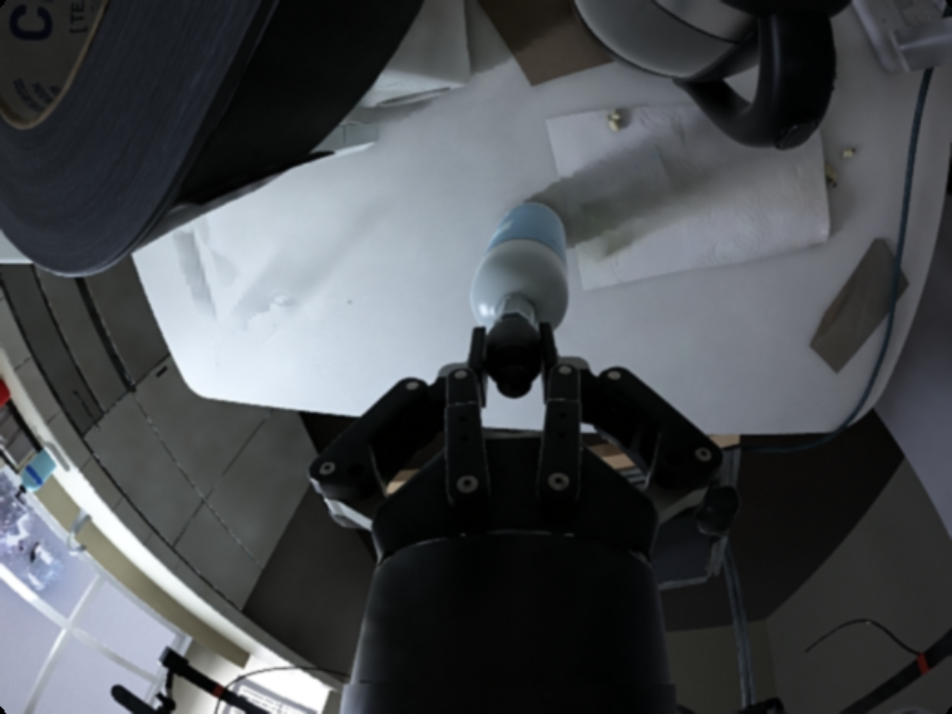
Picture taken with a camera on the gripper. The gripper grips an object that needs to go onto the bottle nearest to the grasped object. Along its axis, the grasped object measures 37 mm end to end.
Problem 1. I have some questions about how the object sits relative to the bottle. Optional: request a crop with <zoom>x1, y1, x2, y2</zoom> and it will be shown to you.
<zoom>430, 280, 580, 430</zoom>
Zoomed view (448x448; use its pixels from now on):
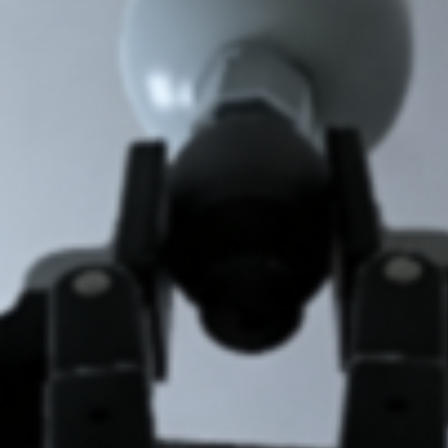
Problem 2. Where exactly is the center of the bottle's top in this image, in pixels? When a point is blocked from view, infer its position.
(249, 142)
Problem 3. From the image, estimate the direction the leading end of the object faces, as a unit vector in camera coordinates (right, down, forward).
[0.06, -0.56, 0.83]
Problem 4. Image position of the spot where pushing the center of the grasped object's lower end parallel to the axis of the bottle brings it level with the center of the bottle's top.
(260, 120)
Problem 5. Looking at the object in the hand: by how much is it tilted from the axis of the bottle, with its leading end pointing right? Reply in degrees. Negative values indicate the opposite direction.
-6.5
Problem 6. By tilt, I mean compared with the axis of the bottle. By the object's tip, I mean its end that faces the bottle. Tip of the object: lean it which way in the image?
Right
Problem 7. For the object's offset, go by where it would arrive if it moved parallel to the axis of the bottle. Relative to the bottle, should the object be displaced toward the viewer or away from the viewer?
Away from the viewer
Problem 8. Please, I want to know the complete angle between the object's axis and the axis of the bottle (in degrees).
6.5°
